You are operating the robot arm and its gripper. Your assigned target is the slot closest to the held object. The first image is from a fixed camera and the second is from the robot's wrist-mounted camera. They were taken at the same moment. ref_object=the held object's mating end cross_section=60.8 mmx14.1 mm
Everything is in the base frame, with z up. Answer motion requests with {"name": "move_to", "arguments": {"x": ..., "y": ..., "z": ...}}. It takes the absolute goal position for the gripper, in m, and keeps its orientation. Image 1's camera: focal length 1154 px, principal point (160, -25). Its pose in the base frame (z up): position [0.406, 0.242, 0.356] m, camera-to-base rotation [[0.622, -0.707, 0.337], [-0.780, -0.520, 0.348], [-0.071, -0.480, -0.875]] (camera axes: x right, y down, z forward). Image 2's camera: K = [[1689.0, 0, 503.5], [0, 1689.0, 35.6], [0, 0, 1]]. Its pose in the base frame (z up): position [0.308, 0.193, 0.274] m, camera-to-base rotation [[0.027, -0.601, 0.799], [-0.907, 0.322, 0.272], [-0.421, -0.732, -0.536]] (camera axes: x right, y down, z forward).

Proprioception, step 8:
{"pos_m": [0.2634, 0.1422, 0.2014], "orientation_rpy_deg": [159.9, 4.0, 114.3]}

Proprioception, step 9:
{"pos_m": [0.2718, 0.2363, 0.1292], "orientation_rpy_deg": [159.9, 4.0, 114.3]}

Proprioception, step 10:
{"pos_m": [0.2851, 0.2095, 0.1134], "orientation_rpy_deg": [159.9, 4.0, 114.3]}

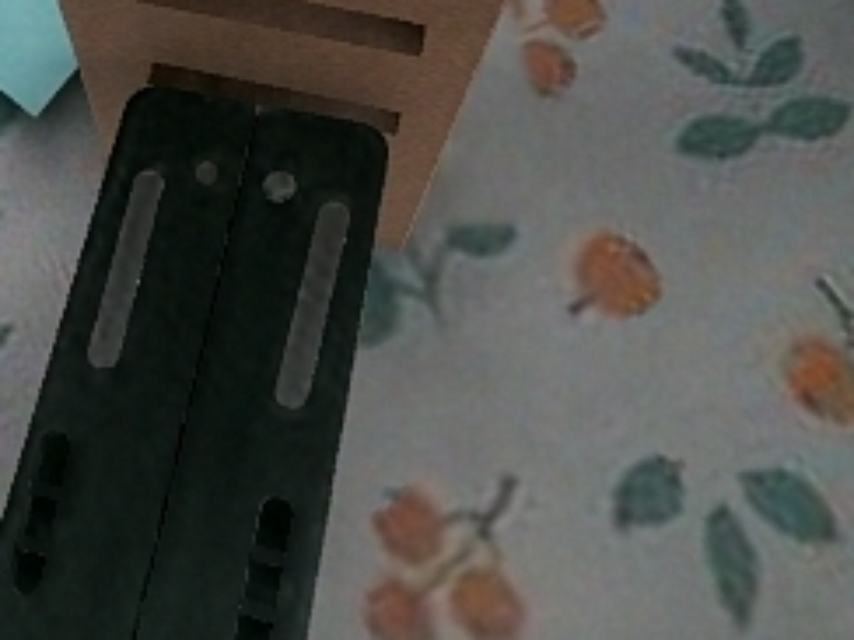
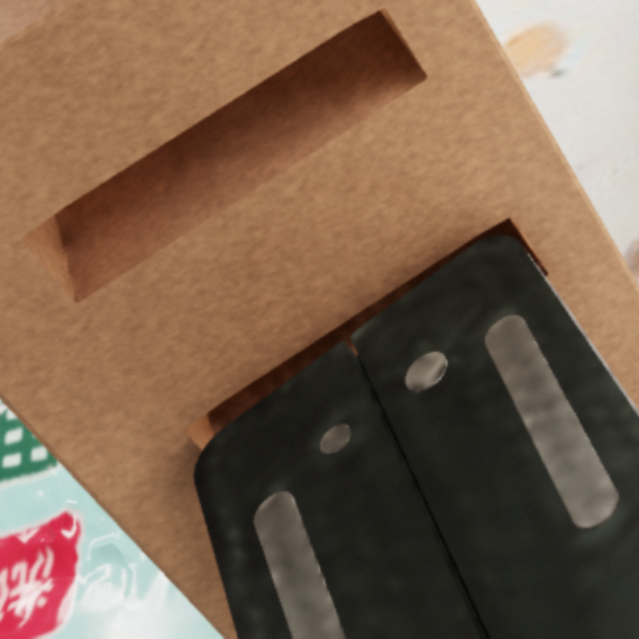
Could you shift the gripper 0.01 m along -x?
{"name": "move_to", "arguments": {"x": 0.2751, "y": 0.2095, "z": 0.1134}}
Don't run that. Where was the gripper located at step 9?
[0.2718, 0.2363, 0.1292]
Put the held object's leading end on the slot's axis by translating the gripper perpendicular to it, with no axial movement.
{"name": "move_to", "arguments": {"x": 0.2854, "y": 0.2088, "z": 0.1109}}
